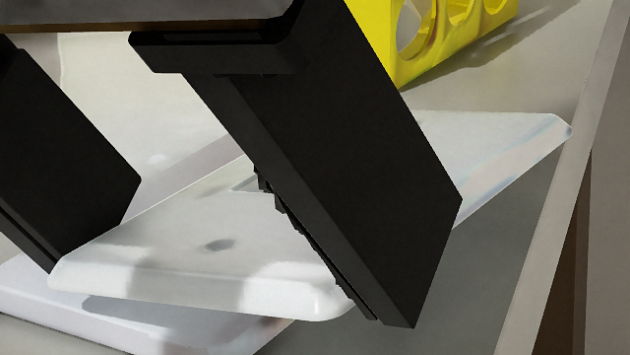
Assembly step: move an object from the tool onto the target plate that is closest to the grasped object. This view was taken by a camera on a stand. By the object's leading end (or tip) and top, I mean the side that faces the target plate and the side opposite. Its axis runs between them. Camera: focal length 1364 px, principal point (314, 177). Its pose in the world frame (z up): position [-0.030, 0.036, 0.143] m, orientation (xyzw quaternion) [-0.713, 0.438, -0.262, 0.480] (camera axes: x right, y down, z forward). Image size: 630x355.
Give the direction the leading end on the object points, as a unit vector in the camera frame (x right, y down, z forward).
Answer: [0.16, 0.94, 0.31]
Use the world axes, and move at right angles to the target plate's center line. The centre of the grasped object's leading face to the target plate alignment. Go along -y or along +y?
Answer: +y
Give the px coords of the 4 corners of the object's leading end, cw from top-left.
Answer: (37, 294), (326, 124), (579, 130), (332, 331)
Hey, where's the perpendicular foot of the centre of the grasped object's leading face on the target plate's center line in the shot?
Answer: (239, 169)
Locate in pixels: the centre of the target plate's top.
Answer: (242, 209)
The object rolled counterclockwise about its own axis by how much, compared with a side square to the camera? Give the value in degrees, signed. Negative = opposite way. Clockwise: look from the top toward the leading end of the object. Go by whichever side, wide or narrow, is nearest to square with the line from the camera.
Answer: -35
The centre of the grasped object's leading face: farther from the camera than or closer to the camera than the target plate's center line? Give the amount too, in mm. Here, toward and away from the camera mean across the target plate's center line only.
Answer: 23.4 mm closer
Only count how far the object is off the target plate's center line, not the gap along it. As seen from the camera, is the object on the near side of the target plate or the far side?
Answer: near
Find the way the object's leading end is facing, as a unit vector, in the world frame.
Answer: [-0.03, -0.14, -0.99]
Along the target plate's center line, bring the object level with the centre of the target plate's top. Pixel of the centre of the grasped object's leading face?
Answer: (330, 247)
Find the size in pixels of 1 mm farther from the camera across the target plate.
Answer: 1.8
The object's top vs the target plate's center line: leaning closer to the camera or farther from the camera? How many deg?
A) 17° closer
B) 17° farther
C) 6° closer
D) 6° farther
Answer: D
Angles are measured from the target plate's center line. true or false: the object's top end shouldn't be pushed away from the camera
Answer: true
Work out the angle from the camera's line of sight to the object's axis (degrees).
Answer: 71
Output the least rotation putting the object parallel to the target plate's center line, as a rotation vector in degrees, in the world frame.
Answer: [8, -2, 0]
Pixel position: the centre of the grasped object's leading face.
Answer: (328, 206)
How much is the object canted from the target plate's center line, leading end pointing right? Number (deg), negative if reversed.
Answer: 6
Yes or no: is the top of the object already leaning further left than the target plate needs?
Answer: yes
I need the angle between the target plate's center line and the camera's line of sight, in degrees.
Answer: 65
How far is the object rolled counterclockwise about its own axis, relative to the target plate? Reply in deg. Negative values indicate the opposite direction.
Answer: 0
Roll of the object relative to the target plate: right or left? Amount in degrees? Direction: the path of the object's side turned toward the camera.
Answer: 0°
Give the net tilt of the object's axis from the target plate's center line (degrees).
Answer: 8
